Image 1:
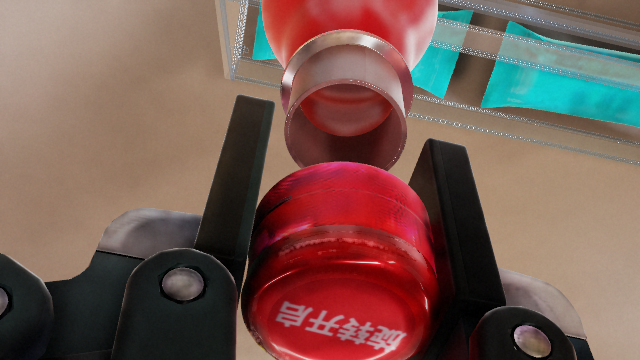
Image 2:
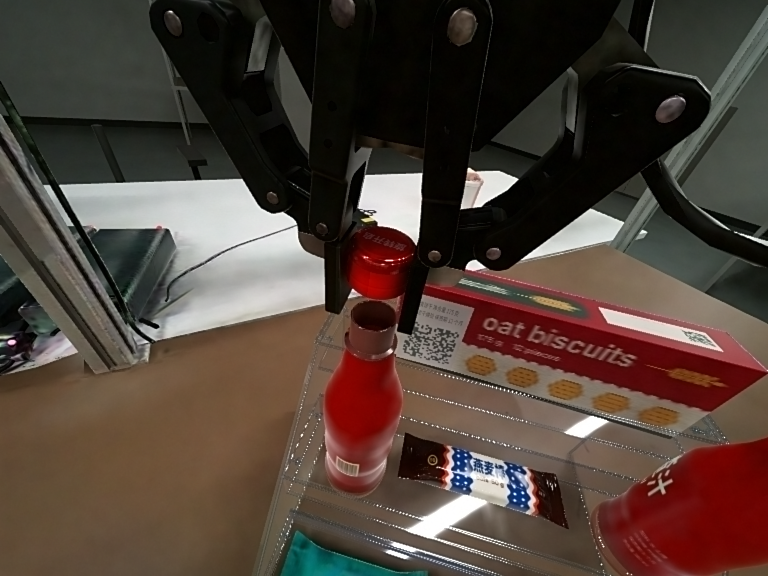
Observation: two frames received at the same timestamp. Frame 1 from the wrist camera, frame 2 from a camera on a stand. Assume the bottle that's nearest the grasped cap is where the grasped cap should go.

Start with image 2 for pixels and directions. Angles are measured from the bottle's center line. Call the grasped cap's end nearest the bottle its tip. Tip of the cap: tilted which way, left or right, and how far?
1.7° to the left
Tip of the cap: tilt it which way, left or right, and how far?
1.7° to the right
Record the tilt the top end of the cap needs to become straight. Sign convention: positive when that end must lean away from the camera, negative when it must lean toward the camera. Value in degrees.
5.0°
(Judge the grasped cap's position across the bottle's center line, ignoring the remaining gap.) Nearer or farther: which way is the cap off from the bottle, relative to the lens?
Nearer
